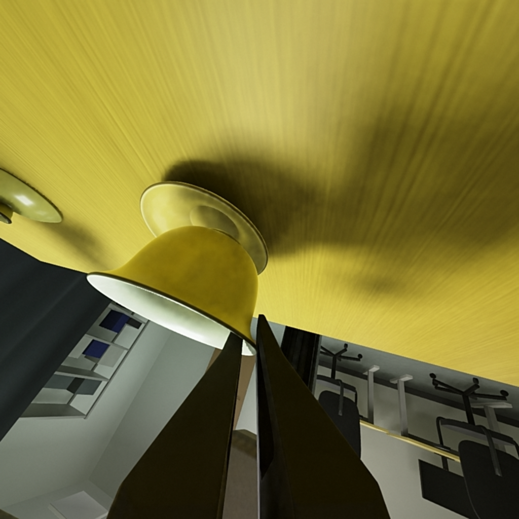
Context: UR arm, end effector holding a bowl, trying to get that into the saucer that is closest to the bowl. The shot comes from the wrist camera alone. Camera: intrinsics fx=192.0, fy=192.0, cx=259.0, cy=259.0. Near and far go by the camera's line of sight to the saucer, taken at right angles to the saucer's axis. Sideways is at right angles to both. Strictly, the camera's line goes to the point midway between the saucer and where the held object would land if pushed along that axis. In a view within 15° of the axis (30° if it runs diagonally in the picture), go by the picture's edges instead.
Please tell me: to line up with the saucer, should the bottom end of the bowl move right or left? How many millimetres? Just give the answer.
11 mm left

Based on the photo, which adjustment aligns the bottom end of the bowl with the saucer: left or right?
left

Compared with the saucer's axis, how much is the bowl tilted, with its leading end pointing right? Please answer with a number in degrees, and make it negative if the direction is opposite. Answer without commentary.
-0.3

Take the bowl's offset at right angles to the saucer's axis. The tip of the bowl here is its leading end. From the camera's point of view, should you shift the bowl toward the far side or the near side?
The far side

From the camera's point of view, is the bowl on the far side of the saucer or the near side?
The near side
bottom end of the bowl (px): [221, 245]
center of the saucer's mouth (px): [204, 243]
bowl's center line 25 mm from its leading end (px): [205, 275]
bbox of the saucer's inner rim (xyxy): [142, 186, 264, 278]

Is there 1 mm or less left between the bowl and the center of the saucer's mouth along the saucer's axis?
yes
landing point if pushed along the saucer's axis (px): [222, 244]
